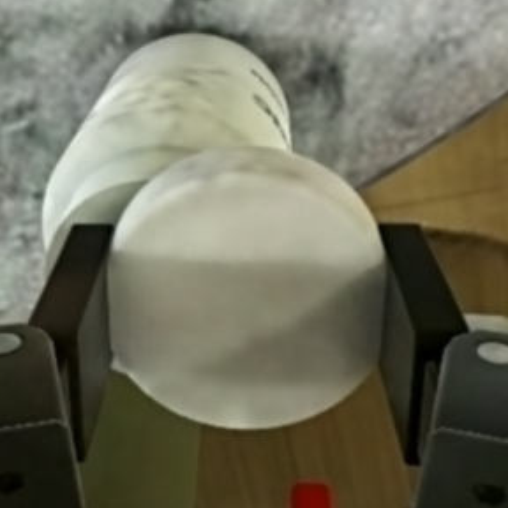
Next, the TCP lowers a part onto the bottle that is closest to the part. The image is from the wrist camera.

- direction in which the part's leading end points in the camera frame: [0.06, -0.42, 0.91]
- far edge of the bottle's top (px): [145, 379]
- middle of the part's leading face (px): [246, 274]
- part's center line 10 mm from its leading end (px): [245, 303]
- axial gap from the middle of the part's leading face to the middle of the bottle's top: 5 mm
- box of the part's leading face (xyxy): [109, 144, 384, 388]
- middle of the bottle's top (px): [156, 285]
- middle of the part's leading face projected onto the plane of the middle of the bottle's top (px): [246, 262]

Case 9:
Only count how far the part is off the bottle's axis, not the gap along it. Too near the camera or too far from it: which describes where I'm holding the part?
Too near the camera.

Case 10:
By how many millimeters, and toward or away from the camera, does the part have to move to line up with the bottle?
7 mm away from the camera.
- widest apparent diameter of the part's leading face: 275 px
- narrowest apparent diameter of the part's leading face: 243 px
